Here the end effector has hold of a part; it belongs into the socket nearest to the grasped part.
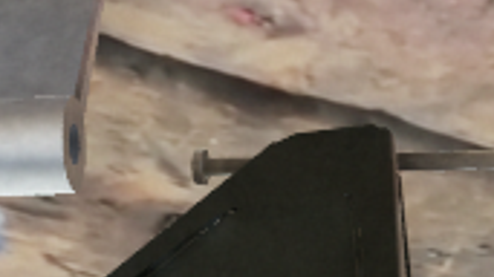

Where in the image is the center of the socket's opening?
(74, 144)
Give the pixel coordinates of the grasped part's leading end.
(196, 167)
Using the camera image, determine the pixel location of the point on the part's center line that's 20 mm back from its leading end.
(380, 162)
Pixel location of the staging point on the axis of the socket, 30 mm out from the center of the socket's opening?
(345, 134)
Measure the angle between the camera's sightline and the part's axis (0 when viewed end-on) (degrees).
73.5
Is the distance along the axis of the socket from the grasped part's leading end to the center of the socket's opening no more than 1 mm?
no
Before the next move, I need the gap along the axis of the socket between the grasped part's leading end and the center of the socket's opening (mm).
14.1
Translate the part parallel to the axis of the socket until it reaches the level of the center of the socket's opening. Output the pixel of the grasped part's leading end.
(68, 171)
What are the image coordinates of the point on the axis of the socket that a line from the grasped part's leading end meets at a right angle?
(200, 139)
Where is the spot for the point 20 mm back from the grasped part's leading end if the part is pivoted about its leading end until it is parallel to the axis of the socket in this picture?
(382, 161)
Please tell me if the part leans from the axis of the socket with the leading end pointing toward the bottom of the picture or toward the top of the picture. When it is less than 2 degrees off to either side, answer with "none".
none
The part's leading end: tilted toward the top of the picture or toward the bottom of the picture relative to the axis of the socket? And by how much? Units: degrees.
0.4 degrees up
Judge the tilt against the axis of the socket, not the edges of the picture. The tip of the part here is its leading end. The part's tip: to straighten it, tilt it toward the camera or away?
Toward, by 6.8°.
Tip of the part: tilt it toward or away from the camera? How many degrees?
Toward, 6.8°
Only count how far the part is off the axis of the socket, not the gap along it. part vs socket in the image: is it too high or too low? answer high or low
low
